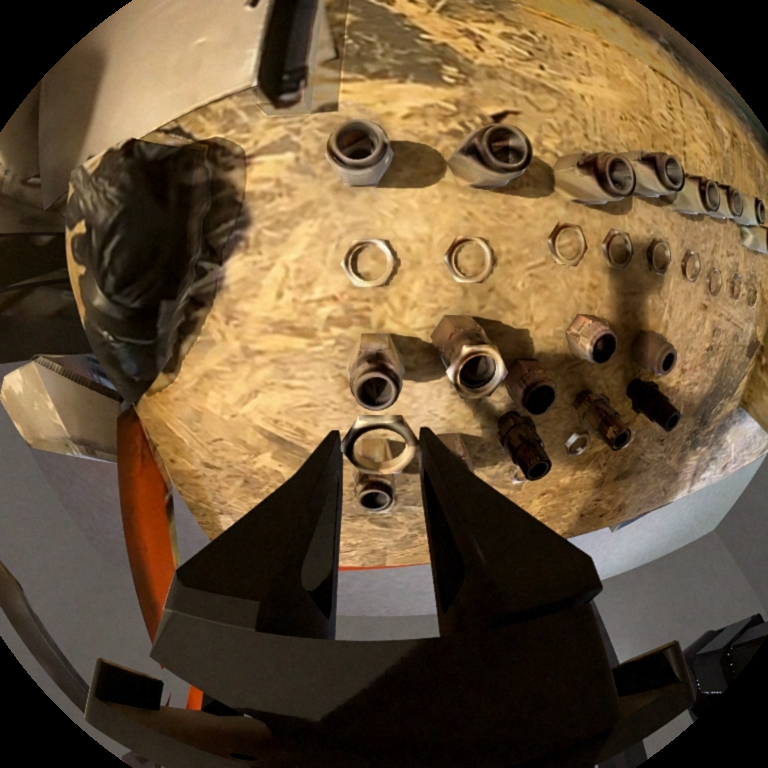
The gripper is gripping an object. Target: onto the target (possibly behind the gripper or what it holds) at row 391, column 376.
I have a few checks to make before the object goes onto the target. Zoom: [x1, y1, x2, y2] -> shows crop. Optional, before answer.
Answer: [300, 320, 470, 490]
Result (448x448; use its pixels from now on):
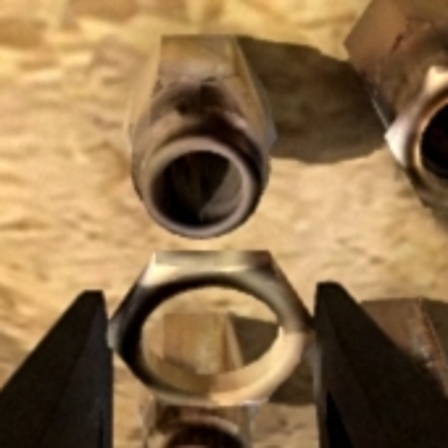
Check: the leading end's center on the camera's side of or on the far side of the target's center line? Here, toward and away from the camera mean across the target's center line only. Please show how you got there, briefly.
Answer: Leading end at (211, 324), target at (201, 187)
Gap along the axis ≈ 35.1 mm
Pushed straight on, it lands at (205, 197)
Its miss has a component of 9.5 px away from the camera
Scale that way ≈ 5.03 px/mm
Offset = 9.5 / 5.03 = 1.9 mm
Answer: Far side
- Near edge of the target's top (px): (198, 131)
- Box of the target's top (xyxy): [139, 132, 262, 239]
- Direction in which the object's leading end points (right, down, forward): [-0.03, -0.50, 0.87]
